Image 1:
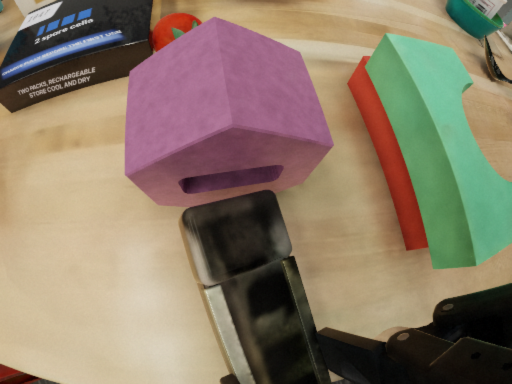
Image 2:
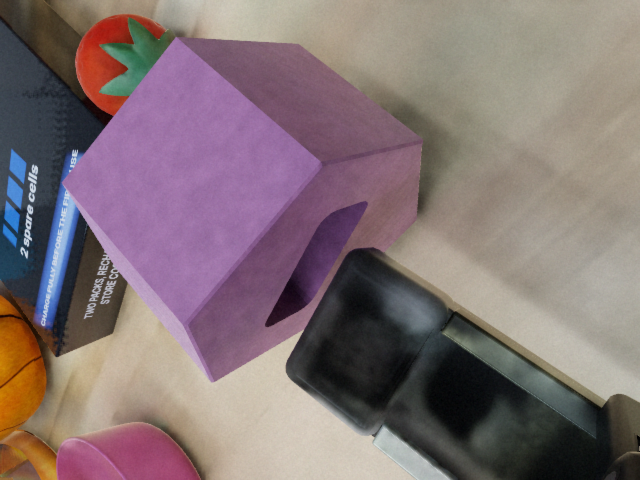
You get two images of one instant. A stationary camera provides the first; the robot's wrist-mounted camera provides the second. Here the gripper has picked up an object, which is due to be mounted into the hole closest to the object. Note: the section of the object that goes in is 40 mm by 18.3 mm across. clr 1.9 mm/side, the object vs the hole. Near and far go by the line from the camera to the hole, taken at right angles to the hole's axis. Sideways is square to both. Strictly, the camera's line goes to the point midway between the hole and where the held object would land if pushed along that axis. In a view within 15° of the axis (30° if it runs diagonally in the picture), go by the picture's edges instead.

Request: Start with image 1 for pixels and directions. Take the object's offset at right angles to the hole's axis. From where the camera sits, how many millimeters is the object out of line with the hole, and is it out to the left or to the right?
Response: 4 mm, to the left
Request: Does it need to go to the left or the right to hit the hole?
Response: right
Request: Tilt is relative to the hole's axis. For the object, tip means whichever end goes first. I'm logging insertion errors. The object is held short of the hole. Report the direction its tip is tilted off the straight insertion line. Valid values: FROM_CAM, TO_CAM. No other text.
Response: TO_CAM
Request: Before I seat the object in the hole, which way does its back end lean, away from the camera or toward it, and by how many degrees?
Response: Away from the camera, by 5.2 degrees.
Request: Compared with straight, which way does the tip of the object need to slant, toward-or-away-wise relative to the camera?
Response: Away from the camera
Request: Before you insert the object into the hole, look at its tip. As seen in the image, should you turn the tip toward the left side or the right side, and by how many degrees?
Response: The right side, 6.9 degrees
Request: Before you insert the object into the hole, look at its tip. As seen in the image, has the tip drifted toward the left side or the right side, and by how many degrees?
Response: The left side, 6.9 degrees
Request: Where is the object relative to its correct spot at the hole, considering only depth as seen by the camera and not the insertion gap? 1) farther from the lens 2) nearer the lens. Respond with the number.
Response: 2
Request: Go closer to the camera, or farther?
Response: Farther.
